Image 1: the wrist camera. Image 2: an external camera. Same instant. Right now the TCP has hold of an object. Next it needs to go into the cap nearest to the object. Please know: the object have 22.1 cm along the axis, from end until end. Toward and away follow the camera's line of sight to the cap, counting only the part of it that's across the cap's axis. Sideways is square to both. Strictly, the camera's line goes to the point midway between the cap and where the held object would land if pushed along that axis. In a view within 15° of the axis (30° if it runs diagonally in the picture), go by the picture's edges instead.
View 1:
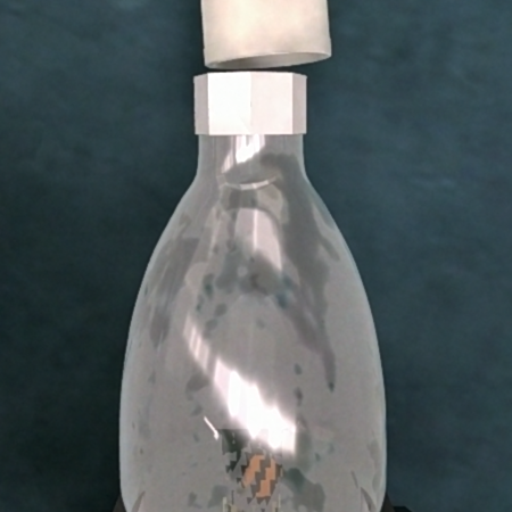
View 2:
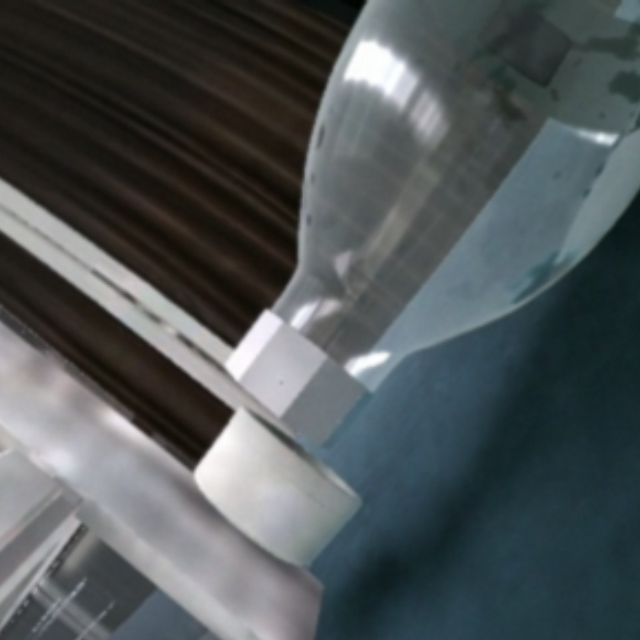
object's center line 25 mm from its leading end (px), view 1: (251, 180)
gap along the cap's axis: 4 mm
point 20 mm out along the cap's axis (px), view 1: (273, 140)
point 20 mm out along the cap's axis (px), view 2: (362, 375)
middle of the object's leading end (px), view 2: (277, 408)
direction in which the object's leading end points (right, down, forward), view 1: [-0.01, -0.99, -0.14]
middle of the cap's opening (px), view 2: (303, 453)
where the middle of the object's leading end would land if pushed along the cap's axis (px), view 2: (264, 425)
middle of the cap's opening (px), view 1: (268, 61)
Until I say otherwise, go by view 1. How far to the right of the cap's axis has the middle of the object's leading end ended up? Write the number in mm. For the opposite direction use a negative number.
-5
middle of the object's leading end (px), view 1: (250, 75)
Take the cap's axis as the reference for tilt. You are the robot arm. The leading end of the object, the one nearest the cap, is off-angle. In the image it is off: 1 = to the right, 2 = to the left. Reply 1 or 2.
1
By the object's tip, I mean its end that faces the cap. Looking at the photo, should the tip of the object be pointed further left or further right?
It should be pointed further left.
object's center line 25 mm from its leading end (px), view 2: (356, 306)
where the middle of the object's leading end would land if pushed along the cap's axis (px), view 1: (248, 58)
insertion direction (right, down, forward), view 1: [-0.08, -0.99, -0.12]
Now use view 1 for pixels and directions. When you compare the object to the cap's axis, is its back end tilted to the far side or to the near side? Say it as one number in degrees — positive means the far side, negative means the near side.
+1
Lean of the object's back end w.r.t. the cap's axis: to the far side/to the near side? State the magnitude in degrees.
1° to the far side
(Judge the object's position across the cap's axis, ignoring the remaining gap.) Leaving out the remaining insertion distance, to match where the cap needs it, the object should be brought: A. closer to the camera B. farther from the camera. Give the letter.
B
